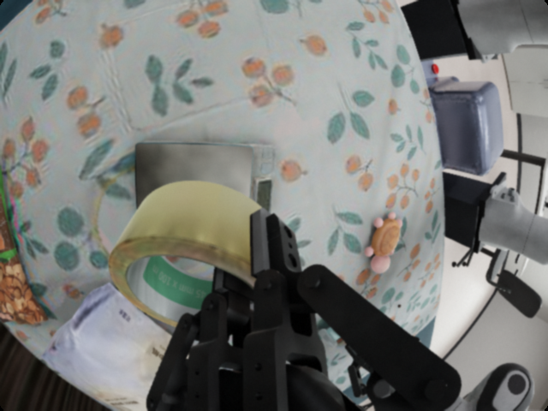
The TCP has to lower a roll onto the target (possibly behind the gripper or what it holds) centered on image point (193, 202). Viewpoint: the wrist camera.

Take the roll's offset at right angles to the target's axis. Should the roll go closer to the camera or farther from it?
Closer
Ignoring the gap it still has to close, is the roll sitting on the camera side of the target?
No
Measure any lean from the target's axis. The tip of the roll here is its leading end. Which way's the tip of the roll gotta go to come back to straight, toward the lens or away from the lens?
Away
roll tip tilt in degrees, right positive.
18.6
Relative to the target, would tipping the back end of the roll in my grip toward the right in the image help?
Yes
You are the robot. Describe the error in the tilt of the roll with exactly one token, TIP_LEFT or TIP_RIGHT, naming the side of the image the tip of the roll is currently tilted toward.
TIP_RIGHT
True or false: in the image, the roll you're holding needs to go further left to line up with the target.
True
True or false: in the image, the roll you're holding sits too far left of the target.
False
